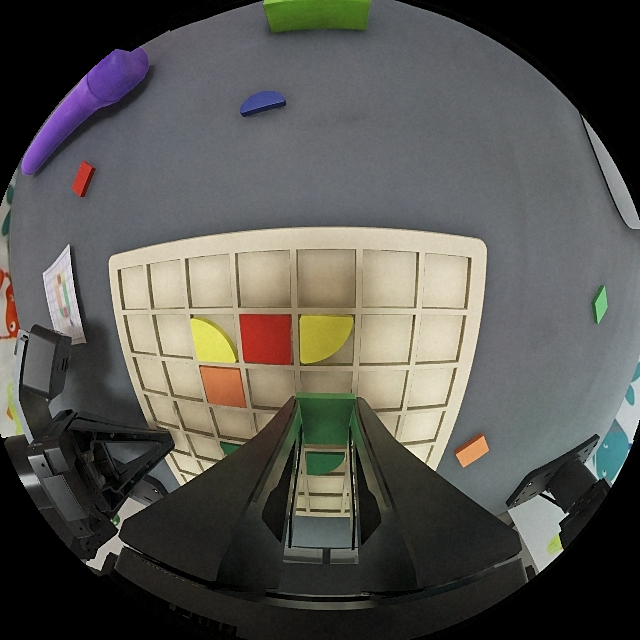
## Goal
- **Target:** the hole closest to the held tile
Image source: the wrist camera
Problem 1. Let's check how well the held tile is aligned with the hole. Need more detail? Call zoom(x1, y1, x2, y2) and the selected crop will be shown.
zoom(260, 340, 370, 450)
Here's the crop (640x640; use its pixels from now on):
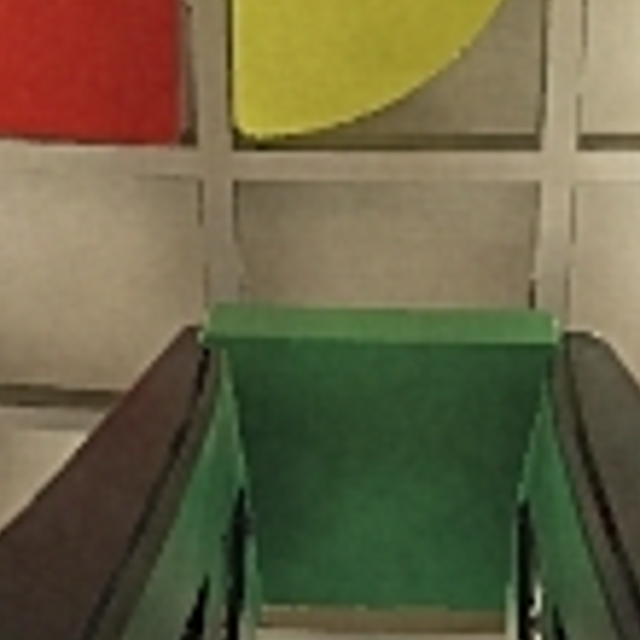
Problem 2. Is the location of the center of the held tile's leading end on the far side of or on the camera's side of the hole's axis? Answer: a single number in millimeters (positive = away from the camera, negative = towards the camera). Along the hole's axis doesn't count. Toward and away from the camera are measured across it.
-2.4
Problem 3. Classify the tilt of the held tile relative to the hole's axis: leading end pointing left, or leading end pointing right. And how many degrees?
Left, 1°
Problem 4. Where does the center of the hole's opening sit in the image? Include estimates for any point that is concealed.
[386, 310]
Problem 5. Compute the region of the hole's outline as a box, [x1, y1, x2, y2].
[234, 180, 539, 424]
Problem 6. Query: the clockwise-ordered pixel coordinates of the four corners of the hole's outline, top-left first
[234, 180], [539, 183], [524, 424], [247, 419]
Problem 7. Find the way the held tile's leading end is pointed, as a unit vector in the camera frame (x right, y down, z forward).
[0.04, -0.20, 0.98]
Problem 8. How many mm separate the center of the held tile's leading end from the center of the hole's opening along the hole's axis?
23.0 mm
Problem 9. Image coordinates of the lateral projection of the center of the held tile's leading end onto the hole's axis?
[378, 471]
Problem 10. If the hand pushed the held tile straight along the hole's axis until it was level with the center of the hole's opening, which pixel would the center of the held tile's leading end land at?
[386, 288]
